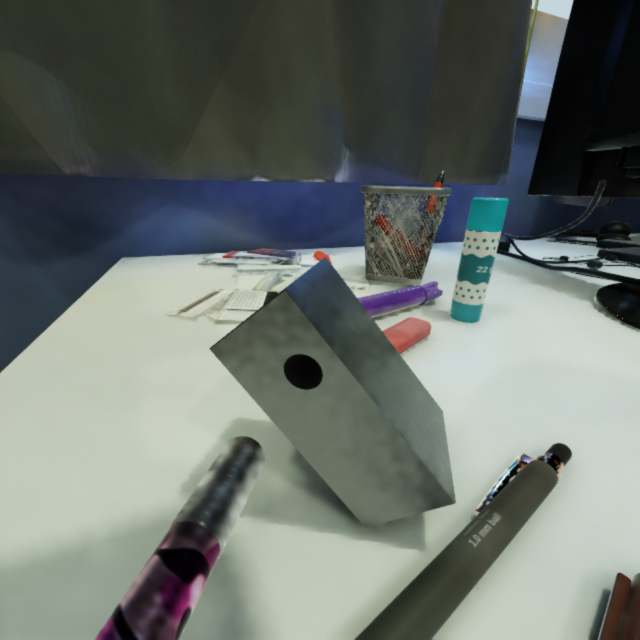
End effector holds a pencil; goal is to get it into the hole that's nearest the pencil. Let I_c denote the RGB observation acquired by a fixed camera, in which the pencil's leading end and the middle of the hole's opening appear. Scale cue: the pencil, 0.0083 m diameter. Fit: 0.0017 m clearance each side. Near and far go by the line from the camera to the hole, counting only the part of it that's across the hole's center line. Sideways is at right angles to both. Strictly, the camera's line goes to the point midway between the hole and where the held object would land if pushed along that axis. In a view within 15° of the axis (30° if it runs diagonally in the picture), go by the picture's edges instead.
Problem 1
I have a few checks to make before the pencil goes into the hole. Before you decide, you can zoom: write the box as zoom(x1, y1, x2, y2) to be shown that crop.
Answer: zoom(60, 250, 430, 620)
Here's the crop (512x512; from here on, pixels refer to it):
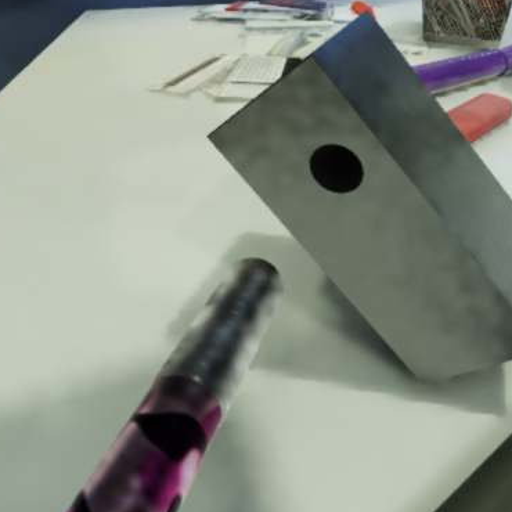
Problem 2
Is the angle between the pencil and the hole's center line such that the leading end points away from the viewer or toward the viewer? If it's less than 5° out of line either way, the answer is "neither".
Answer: Away
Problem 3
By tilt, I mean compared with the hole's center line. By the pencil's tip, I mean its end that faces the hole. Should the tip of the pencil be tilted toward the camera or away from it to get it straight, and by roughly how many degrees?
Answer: Toward the camera, 8°
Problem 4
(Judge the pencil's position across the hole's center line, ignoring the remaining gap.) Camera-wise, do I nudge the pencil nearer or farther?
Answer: farther
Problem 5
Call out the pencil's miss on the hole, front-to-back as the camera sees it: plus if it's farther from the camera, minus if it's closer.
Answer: -1.0 mm
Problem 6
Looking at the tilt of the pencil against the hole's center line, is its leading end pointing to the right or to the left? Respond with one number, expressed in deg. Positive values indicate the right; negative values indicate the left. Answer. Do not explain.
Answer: -2
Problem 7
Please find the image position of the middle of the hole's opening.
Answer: [336, 169]
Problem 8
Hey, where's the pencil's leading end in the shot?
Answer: [257, 278]
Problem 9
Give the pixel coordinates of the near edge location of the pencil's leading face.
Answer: [270, 258]
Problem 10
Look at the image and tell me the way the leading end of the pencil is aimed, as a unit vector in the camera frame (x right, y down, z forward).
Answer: [0.17, -0.28, 0.94]
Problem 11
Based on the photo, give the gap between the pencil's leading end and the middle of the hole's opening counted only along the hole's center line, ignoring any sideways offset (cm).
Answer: 3.25
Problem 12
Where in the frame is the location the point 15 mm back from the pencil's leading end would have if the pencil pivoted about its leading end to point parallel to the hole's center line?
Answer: [193, 381]
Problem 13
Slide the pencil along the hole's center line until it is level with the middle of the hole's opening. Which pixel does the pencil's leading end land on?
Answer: [331, 161]
